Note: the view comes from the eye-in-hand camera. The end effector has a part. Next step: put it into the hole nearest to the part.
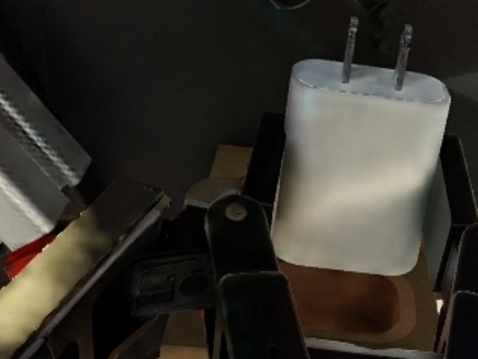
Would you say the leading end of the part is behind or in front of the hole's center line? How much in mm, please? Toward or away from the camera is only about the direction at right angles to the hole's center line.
4 mm behind
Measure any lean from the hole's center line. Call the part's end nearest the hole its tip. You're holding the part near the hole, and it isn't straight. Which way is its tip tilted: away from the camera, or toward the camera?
toward
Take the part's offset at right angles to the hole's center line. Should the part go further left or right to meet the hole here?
left
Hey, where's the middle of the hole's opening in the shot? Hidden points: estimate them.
(326, 296)
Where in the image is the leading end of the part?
(342, 246)
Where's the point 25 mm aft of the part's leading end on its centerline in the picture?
(357, 162)
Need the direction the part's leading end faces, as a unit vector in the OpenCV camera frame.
[-0.15, 0.92, 0.36]
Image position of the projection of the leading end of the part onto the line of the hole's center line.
(332, 254)
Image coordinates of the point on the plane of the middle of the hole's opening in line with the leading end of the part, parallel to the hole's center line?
(336, 288)
